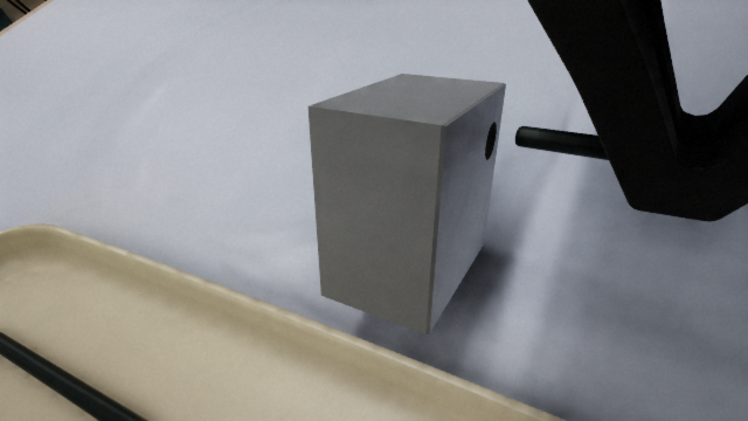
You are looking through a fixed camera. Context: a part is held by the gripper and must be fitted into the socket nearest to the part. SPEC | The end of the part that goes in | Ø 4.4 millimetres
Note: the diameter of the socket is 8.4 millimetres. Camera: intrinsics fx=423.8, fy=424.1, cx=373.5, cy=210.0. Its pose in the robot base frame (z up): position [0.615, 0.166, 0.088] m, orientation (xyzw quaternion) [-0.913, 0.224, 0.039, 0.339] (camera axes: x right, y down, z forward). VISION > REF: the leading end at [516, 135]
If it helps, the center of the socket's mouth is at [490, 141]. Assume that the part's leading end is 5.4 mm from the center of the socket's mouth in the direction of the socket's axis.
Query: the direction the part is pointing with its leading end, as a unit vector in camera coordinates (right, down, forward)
[-0.87, -0.22, 0.44]
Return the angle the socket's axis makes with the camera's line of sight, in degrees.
77.7
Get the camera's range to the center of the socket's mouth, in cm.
9.8 cm
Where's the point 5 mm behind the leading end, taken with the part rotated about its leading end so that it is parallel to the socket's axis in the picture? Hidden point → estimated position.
[541, 139]
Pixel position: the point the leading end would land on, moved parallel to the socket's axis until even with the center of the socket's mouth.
[491, 131]
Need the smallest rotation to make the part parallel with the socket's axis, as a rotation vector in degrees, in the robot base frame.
[0, 0, 0]
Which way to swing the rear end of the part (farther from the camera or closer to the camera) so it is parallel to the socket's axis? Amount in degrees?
0.6 deg farther
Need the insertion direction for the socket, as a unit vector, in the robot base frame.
[-0.65, 0.76, 0.00]
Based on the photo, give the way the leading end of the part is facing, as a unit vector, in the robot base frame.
[-0.65, 0.76, -0.01]
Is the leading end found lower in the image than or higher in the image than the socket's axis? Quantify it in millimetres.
2 mm higher
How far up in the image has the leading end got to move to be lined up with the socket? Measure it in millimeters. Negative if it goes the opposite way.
-2
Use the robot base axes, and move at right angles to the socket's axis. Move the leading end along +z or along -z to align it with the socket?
-z
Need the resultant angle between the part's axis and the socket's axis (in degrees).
0.6
